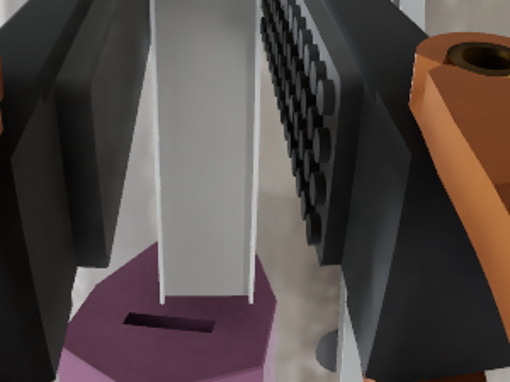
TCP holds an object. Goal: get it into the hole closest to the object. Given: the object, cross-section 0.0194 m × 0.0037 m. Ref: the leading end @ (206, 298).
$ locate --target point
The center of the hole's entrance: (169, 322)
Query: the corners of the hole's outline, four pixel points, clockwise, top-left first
(129, 312), (216, 320), (211, 332), (122, 323)

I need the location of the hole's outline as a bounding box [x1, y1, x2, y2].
[122, 312, 216, 332]

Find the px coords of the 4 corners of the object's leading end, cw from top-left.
(161, 293), (251, 292), (252, 303), (160, 304)

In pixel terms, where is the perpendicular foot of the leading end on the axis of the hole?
(166, 286)

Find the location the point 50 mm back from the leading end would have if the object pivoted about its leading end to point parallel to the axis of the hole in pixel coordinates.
(196, 71)

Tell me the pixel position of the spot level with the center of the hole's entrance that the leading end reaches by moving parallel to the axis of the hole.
(208, 336)

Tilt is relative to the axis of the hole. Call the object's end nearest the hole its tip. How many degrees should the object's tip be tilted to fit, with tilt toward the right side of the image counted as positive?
2°

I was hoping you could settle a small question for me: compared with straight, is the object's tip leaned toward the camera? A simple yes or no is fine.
No

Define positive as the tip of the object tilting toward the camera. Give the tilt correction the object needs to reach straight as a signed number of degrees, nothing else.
6

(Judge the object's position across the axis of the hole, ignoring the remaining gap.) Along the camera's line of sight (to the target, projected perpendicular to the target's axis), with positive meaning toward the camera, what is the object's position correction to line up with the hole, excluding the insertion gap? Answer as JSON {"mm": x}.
{"mm": -6}

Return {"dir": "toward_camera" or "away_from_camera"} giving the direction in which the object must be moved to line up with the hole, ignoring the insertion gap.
{"dir": "away_from_camera"}

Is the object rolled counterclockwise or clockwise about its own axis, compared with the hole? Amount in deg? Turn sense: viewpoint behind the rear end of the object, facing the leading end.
Counterclockwise, 12 degrees

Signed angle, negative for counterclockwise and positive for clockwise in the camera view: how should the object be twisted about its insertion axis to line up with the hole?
12°
